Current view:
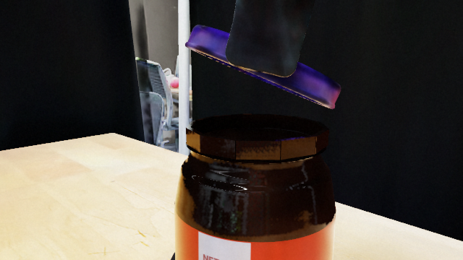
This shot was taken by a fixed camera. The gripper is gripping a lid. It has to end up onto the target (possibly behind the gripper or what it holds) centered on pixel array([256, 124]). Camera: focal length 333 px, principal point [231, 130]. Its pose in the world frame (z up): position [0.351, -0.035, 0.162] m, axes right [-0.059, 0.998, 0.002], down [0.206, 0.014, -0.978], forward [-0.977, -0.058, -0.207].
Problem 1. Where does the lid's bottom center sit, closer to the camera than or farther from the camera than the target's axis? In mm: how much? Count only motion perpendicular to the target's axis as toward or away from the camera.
Unclear from this view: probably between 6.0 mm closer and 4.0 mm farther. A closer look or another angle would help.

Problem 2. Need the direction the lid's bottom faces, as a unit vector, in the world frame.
[0.06, -0.38, -0.92]

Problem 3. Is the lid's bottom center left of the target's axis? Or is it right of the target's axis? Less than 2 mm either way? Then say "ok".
ok

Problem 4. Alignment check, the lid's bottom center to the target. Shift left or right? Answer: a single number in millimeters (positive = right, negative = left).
-0.5

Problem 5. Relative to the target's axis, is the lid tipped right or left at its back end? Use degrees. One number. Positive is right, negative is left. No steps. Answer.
22.5

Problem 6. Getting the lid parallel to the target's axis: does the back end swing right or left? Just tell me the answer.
left

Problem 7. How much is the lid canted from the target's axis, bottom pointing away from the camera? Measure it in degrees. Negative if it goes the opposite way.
-4.1

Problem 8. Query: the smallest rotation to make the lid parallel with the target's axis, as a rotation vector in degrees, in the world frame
[23, 3, 0]

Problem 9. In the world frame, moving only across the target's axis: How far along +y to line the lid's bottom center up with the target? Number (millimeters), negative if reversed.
-0.5

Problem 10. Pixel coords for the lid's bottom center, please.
[258, 78]

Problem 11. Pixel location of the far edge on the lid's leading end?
[256, 78]

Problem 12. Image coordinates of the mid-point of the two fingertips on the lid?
[257, 91]

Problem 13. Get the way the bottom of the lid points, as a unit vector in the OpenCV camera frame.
[-0.39, 0.91, 0.15]

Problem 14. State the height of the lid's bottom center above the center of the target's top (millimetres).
20.0 mm

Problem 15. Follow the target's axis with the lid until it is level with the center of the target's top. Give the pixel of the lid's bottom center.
[257, 124]
